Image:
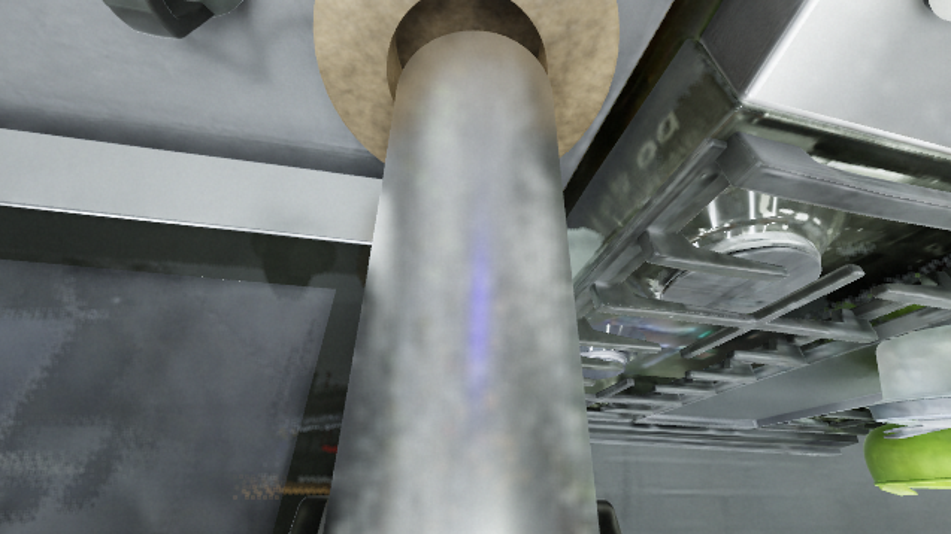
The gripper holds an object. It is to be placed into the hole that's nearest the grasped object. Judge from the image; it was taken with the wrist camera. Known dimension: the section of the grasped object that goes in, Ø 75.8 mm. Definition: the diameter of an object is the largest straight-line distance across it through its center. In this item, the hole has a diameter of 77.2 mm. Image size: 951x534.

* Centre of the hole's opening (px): (467, 83)
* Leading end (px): (474, 107)
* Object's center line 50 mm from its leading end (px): (471, 190)
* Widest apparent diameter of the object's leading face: 154 px
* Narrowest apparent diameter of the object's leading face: 132 px
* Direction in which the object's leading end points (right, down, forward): [0.02, -0.90, 0.43]
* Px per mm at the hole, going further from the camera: 2.1
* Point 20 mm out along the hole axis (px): (466, 107)
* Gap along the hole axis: 7.2 mm
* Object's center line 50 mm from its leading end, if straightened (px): (473, 177)
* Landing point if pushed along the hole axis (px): (474, 99)

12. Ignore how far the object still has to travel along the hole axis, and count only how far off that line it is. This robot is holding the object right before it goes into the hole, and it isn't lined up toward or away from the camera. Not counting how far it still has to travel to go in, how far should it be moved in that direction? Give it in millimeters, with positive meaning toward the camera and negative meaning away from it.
+7.9 mm

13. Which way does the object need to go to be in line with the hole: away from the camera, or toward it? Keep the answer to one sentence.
It needs to go toward the camera.

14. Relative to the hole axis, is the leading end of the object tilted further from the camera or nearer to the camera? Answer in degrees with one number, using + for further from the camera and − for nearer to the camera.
-9

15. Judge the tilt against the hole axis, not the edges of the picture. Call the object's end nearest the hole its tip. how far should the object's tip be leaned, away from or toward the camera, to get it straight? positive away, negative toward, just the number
+9°

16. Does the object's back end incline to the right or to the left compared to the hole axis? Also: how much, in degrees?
Left, 1°
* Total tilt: 9°
